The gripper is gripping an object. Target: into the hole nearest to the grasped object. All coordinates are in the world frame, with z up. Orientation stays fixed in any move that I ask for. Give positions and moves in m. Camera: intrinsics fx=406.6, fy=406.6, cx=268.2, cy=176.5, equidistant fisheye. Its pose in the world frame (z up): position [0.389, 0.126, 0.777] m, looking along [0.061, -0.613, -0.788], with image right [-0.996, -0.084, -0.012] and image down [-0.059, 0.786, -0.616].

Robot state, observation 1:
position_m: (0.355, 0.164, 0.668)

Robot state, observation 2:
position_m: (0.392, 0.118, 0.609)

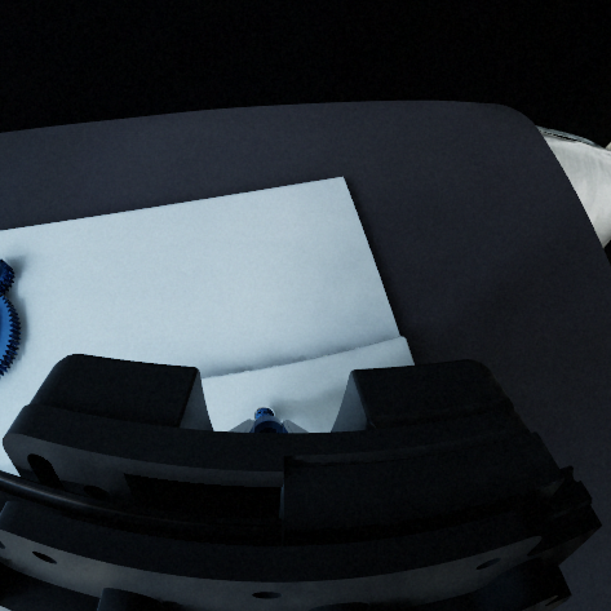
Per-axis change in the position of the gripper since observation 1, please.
(0.037, -0.046, -0.059)
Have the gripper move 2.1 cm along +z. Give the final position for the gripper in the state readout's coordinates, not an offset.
(0.392, 0.118, 0.630)
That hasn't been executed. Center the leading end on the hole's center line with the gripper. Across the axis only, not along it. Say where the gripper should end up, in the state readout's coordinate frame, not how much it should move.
(0.392, 0.118, 0.609)
